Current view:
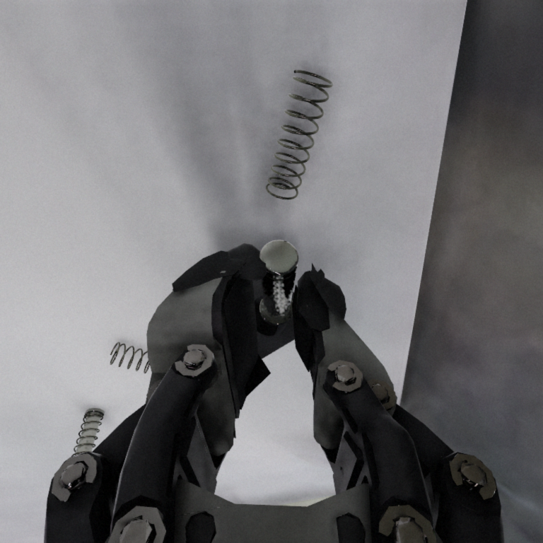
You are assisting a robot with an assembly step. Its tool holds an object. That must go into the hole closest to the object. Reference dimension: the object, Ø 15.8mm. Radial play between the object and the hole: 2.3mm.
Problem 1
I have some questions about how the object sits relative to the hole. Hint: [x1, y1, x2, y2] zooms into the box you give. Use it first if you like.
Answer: [220, 220, 370, 370]
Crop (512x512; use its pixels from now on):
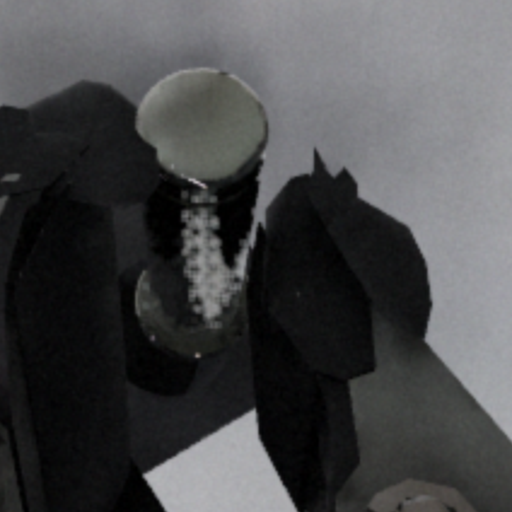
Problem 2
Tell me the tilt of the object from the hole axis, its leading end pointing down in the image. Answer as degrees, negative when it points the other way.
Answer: 2
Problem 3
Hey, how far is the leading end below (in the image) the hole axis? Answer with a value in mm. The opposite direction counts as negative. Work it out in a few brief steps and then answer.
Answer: Leading end at [194, 304], hole at [167, 325]
Gap along the axis ≈ 12.3 mm
Pushed straight in, it lands at [169, 323]
Its miss has a component of 1.3 px up in the image
Scale that way ≈ 6.73 px/mm
Offset = 1.3 / 6.73 = 0.2 mm
Answer: -0.2
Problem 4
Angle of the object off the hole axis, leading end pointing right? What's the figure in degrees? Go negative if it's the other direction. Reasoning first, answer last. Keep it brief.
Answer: Leading end at [194, 304]
50 mm back along its center line: [200, 161]
If it were straight, that would be at [346, 184]
The difference has a component of 139.2 px left
At about 9.92 px/mm, that's 139.2 / 9.92 = 14.0 mm
Its tail end leans asin(14.0 / 50) = 16° that way, so its leading end points right
Answer: 16
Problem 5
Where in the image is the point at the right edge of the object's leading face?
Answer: [252, 303]
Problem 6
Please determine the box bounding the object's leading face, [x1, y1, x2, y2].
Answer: [136, 249, 252, 361]
